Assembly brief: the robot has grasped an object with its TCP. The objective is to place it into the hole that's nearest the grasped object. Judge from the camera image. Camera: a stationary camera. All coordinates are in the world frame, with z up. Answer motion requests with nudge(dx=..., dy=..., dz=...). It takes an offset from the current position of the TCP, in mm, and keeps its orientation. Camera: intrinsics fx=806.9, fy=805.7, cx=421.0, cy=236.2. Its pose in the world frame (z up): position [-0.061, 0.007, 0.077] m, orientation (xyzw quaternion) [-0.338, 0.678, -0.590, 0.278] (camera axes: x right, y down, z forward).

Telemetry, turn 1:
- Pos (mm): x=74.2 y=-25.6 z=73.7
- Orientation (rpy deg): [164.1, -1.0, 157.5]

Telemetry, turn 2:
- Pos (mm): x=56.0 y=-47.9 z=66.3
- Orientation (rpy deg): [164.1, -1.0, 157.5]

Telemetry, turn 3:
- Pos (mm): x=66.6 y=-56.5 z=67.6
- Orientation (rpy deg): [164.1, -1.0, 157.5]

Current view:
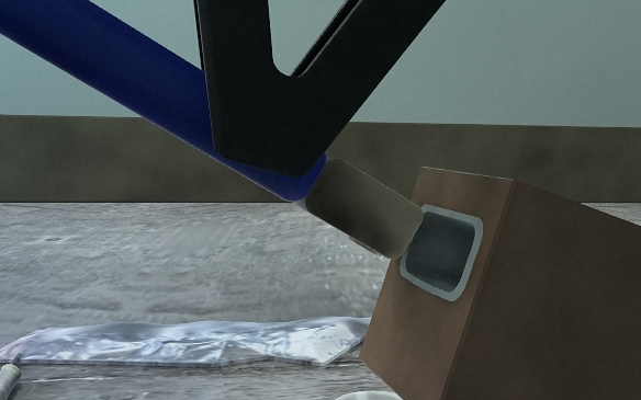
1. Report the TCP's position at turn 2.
x=56.0 y=-47.9 z=66.3
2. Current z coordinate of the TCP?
67.6
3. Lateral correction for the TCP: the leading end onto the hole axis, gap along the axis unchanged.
nudge(dx=-8.1, dy=2.6, dz=-0.3)
